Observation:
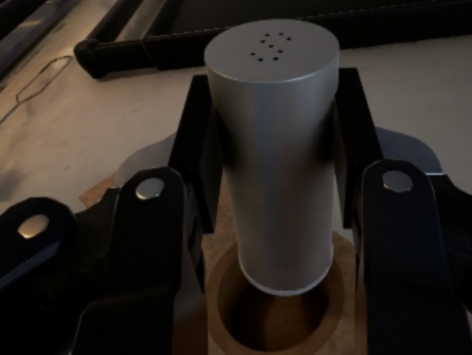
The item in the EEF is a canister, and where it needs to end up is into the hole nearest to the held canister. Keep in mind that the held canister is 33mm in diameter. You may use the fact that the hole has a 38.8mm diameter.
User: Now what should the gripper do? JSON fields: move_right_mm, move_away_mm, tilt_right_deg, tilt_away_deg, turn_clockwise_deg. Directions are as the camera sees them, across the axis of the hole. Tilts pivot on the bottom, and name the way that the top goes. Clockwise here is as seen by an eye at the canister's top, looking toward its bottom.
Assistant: {"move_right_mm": -7.5, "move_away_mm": -8.3, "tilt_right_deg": -5, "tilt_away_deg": -1, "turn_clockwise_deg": 0}
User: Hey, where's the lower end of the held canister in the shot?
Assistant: x=285, y=250
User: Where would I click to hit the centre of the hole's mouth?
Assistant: x=273, y=289
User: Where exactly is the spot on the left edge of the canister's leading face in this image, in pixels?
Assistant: x=239, y=261
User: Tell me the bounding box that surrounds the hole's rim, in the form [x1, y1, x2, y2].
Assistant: [217, 239, 329, 351]
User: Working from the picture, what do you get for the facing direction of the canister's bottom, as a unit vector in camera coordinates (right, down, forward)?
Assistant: [0.06, 0.82, 0.57]
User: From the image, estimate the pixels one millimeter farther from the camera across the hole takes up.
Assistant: 2.8
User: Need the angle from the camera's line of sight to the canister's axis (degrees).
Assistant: 34
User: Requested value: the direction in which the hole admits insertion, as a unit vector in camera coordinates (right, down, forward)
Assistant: [0.15, 0.79, 0.59]
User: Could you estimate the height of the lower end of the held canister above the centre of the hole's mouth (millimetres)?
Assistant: 7.1
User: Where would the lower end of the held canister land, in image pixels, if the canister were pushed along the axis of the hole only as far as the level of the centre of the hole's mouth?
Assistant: x=288, y=261
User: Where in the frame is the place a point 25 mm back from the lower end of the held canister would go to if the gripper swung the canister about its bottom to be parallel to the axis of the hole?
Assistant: x=275, y=205
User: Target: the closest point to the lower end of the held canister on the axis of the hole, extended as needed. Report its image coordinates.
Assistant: x=269, y=278
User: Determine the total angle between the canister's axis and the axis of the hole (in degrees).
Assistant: 5
